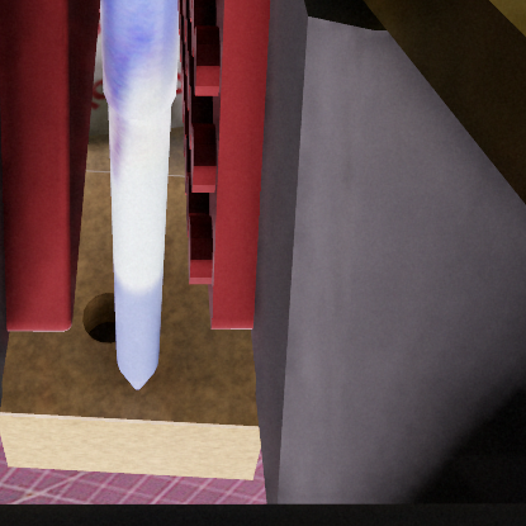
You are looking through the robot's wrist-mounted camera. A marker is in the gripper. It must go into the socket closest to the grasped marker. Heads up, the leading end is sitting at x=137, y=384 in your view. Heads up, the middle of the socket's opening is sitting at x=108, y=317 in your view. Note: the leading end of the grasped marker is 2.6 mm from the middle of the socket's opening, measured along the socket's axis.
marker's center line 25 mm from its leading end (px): x=138, y=338
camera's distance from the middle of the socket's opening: 25.4 cm
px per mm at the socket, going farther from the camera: 5.3
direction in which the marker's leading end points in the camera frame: [-0.04, 0.58, 0.81]
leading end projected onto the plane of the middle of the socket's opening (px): x=137, y=390
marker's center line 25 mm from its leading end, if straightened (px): x=138, y=330
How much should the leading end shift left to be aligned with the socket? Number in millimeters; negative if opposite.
5.0
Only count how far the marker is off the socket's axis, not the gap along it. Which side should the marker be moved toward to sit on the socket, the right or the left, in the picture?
left
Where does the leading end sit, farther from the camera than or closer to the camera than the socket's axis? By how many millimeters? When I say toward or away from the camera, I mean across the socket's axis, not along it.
13.4 mm closer
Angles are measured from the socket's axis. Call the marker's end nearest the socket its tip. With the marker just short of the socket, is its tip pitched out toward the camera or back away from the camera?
Back away from the camera
